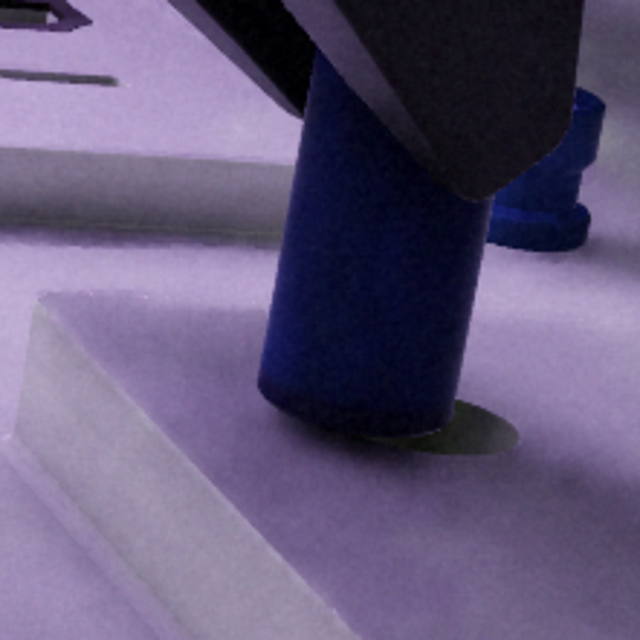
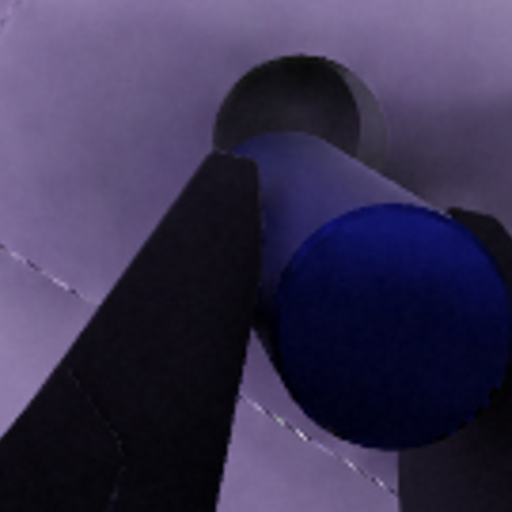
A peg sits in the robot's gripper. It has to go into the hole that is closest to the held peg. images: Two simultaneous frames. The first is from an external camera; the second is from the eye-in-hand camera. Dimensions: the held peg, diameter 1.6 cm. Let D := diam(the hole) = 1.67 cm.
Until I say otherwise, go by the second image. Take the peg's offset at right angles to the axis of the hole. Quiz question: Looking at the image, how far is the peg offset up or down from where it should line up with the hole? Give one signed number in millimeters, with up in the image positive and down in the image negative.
-6.7 mm
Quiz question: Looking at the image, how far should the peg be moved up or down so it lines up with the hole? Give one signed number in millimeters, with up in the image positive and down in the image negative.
+6.7 mm
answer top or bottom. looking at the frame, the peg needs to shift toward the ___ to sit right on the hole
top
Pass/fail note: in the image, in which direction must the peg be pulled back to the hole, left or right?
Right
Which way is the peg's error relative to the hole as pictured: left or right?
Left
